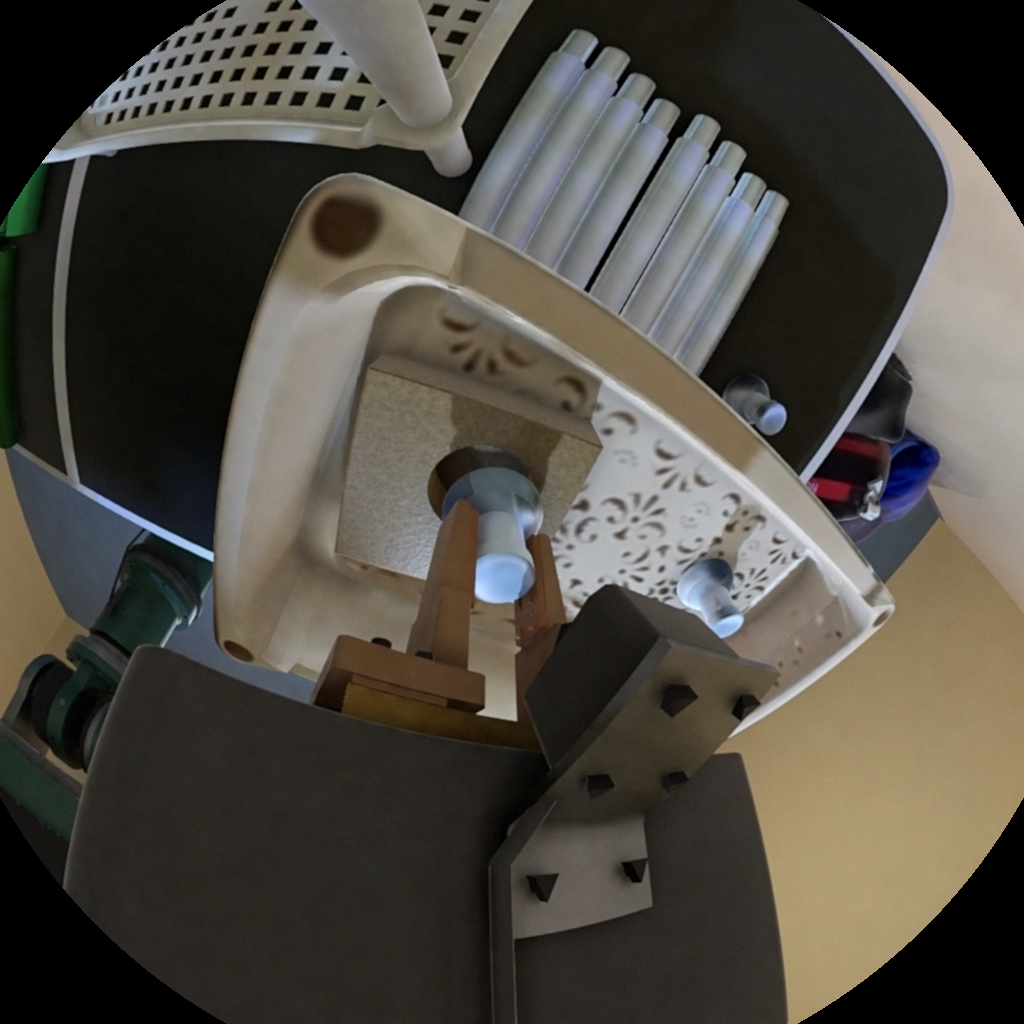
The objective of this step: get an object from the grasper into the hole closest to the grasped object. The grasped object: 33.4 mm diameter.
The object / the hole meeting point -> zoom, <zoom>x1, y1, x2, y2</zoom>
<zoom>390, 410, 600, 620</zoom>
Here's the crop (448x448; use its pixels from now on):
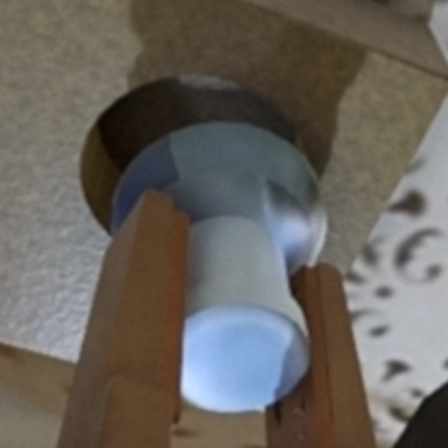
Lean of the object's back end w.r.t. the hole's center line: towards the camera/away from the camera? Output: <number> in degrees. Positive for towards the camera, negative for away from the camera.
1
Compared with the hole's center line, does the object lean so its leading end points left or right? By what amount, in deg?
5 degrees left
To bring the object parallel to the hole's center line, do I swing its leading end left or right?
Right
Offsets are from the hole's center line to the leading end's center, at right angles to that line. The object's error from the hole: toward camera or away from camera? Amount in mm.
Away from camera, 2.0 mm.
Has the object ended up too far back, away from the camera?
Yes
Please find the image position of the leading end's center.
(218, 215)
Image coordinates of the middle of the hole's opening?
(192, 178)
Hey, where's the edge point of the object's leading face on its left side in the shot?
(112, 215)
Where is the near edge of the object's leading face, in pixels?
(223, 122)
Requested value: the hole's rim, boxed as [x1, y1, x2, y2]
[79, 75, 307, 269]
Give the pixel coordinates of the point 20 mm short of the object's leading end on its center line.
(227, 296)
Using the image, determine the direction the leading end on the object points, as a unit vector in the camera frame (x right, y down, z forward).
[-0.11, -0.57, 0.82]
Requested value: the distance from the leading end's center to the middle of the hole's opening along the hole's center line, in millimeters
7.2
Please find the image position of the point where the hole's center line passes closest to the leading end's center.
(190, 203)
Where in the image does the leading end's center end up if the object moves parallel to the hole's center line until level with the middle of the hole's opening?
(218, 190)
